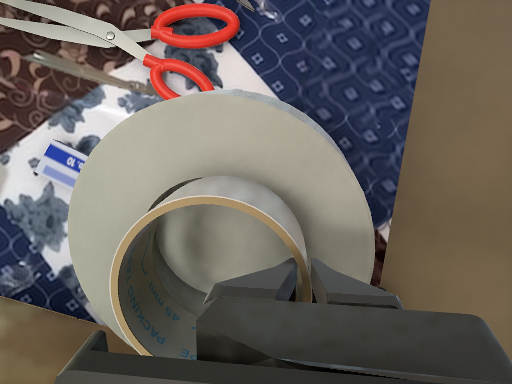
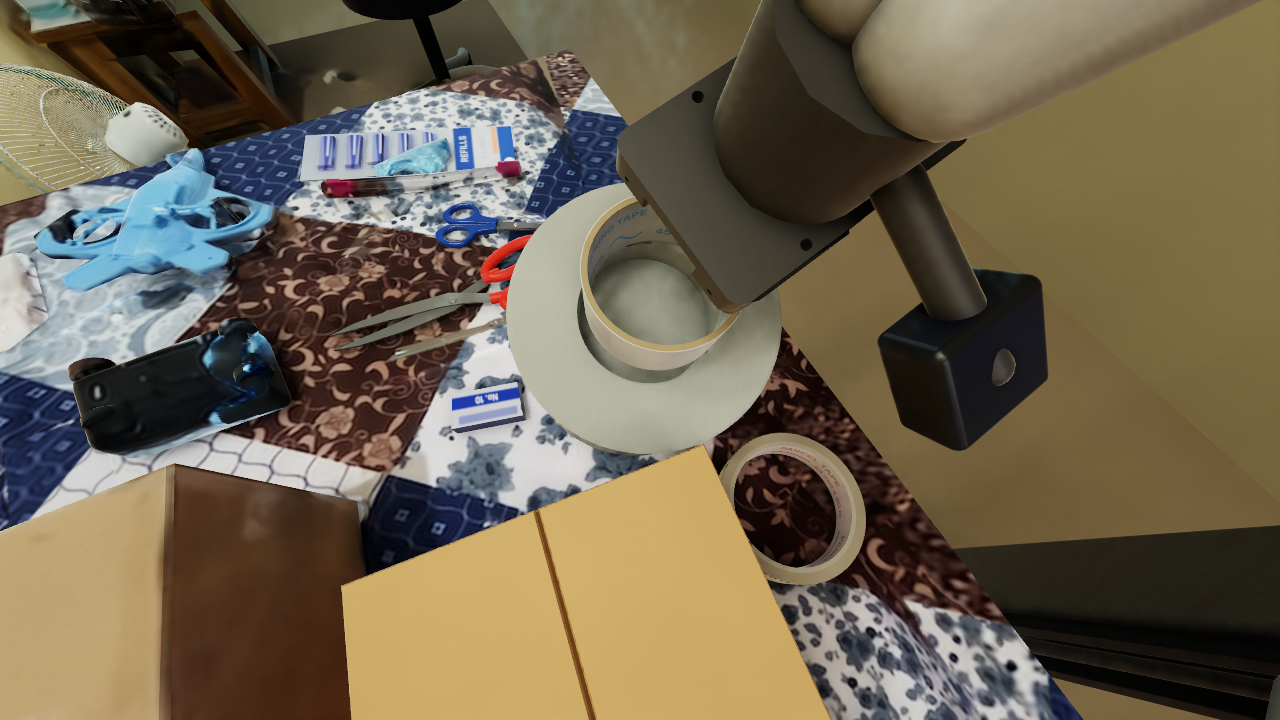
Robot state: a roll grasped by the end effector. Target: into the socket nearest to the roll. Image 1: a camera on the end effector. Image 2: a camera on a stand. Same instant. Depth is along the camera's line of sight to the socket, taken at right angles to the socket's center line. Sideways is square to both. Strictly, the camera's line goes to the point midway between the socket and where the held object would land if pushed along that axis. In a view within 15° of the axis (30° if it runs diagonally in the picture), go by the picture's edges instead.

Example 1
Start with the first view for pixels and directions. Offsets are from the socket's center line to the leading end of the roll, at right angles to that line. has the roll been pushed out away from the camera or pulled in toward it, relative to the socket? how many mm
pulled in toward the camera, 4.6 mm
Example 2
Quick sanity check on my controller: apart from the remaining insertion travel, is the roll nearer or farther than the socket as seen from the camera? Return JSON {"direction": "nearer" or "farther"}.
{"direction": "nearer"}
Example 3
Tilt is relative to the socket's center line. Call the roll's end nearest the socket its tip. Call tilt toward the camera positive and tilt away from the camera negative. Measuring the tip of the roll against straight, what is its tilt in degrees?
-5°
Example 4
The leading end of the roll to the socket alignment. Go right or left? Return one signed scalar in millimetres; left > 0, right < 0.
+4.7
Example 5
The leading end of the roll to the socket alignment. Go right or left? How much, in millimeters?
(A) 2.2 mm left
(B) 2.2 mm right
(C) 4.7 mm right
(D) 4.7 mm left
D
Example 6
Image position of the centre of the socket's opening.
[215, 253]
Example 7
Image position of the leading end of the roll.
[224, 255]
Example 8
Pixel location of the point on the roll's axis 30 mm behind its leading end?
[215, 279]
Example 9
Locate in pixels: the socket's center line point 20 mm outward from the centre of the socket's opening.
[207, 271]
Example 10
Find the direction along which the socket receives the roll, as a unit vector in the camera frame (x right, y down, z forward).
[0.10, -0.29, 0.95]
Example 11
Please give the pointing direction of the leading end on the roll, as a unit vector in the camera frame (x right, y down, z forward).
[0.06, -0.21, 0.98]
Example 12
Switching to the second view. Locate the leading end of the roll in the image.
[655, 300]
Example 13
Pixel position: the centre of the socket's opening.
[648, 312]
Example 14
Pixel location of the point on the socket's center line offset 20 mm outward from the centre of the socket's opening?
[653, 304]
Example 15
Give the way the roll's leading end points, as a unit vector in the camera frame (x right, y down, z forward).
[-0.08, 0.21, 0.97]
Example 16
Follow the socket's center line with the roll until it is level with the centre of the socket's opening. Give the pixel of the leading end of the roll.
[654, 303]
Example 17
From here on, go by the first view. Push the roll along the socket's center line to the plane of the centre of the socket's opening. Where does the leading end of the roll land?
[226, 249]
